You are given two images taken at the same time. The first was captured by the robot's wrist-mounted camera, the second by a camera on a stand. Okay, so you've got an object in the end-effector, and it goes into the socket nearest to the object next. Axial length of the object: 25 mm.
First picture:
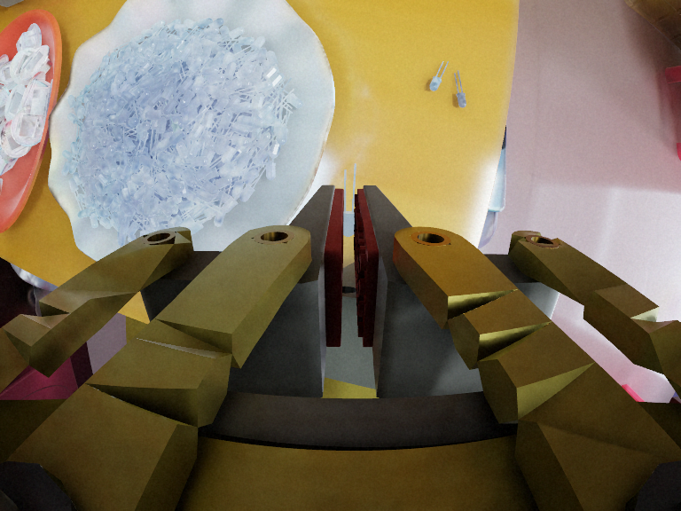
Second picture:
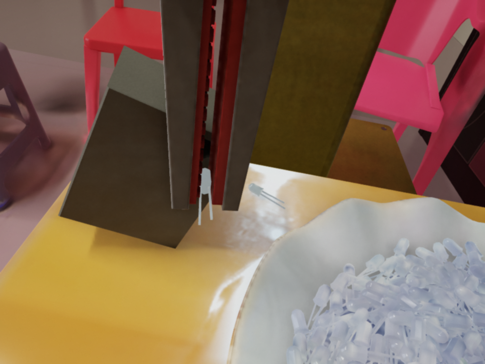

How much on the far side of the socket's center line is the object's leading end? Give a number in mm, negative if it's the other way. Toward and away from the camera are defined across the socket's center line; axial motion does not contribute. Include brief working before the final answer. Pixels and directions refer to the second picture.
The second picture: leading end at (204, 171), socket at (203, 149)
The first picture: leading end at (347, 236), socket at (345, 289)
Let g be the gap along the axis, d the offset away from the second picture's camera, and s the offset to the right in the second picture
s ≈ 0.3 mm
In the second picture it looks 7.2 mm out along the axis: 0.59 g + 0.81 d = 7.2
In the first picture it looks 18.3 mm out along the axis: 0.96 g + 0.29 d - 0.03 s = 18.3
Solving: g = 21.0 mm, d = -6.4 mm
Final answer: -6.4
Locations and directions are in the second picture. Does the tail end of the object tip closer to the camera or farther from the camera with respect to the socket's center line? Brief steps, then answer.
If it were straight, the object would be seen about 39° from end-on
It's seen about 34° from end-on
Its tail end leans 39 - 34 = 5° closer to the camera, so its leading end points farther from the camera
Final answer: closer
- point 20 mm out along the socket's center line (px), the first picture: (346, 237)
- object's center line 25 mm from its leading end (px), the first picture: (350, 164)
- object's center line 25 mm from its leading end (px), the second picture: (205, 223)
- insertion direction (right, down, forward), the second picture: [-0.09, -0.66, 0.75]
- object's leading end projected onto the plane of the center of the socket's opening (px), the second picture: (204, 134)
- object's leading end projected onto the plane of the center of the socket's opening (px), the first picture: (346, 294)
